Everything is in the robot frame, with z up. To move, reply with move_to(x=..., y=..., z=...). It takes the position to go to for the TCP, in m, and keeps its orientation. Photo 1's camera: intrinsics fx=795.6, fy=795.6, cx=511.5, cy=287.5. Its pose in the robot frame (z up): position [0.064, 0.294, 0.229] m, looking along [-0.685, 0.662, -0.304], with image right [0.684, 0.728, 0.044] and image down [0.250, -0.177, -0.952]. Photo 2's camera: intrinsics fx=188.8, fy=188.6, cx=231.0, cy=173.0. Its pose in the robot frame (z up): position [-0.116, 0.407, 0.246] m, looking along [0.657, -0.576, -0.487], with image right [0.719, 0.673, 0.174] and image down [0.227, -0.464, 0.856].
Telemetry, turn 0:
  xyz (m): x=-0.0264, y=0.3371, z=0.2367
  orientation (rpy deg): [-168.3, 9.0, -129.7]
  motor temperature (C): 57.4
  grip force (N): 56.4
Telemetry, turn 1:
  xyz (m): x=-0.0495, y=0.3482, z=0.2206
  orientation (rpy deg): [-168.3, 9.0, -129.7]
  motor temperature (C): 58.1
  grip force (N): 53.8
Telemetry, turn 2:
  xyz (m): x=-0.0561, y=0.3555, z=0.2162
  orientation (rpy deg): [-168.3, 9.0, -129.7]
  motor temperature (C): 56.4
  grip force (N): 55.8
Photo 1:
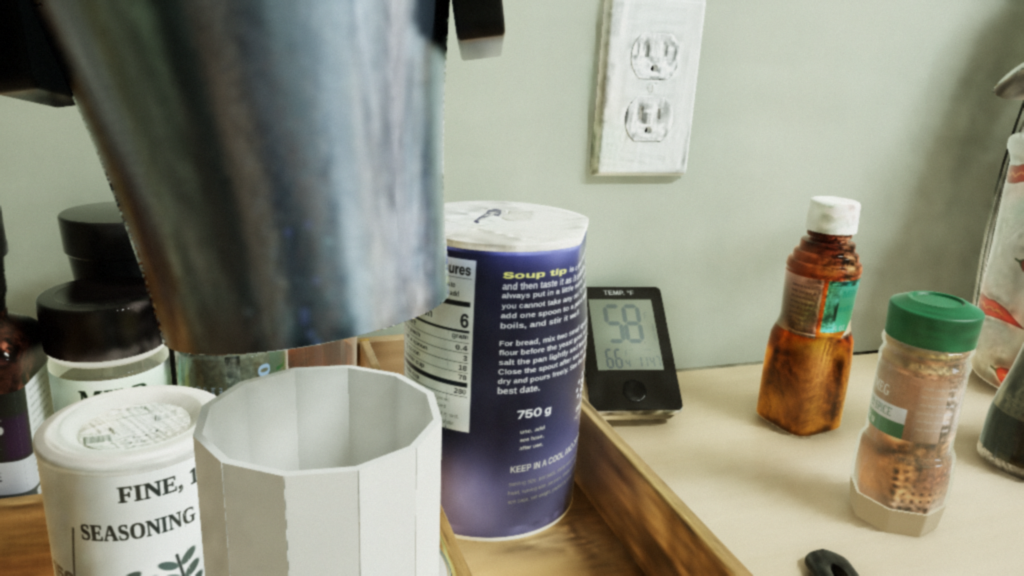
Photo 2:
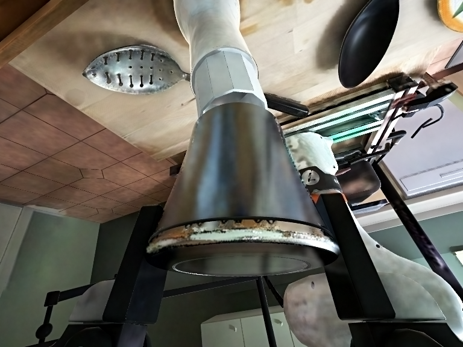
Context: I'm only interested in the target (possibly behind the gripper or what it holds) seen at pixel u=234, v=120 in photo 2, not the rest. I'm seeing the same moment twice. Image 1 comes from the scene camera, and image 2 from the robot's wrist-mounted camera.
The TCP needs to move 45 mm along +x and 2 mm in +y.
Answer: move_to(x=-0.0111, y=0.3575, z=0.2162)
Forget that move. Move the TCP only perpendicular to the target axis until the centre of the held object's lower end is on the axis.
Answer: move_to(x=-0.0530, y=0.3550, z=0.2162)
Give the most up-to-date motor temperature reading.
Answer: 56.4 C
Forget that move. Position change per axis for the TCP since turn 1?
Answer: x=-0.0066, y=0.0073, z=-0.0044
